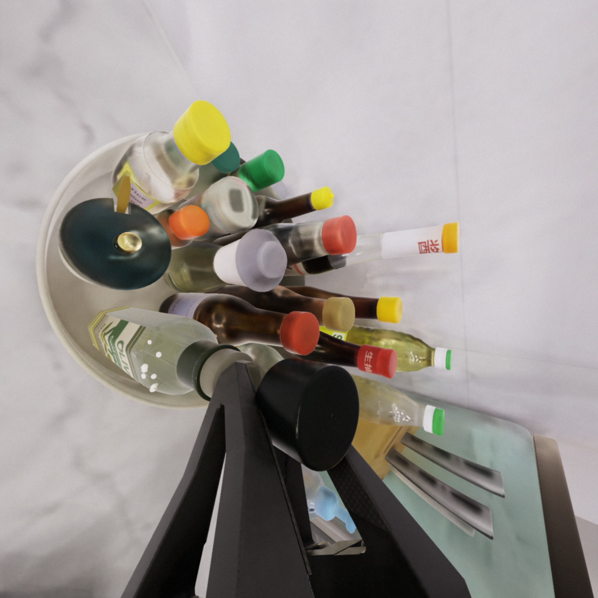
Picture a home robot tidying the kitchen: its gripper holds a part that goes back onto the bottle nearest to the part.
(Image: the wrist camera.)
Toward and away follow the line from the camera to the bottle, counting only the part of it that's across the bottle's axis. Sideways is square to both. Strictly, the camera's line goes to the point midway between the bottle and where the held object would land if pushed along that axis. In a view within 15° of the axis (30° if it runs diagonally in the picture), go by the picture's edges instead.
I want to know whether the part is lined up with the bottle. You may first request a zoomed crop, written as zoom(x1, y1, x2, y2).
zoom(170, 310, 350, 490)
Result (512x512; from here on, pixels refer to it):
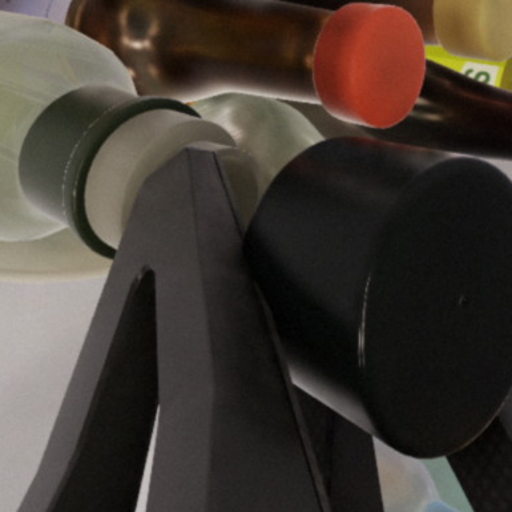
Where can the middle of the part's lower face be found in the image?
(335, 252)
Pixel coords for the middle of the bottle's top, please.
(220, 207)
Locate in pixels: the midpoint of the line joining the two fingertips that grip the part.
(271, 180)
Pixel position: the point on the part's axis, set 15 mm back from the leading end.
(417, 283)
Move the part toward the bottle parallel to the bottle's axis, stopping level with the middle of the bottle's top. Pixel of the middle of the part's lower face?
(214, 200)
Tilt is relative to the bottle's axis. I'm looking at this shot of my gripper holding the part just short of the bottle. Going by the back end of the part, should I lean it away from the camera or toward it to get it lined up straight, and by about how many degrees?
Away from the camera, 9°
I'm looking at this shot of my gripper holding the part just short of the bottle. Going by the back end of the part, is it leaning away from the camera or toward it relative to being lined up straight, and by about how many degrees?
Toward the camera, 9°
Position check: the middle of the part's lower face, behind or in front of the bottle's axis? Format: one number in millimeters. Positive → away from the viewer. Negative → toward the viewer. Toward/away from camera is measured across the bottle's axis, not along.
-1.8
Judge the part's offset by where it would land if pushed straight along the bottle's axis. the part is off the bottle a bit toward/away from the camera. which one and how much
toward, 1.8 mm
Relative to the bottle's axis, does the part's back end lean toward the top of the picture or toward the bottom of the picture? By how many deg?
1 deg up
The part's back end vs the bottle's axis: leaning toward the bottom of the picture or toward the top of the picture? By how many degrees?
1 deg up
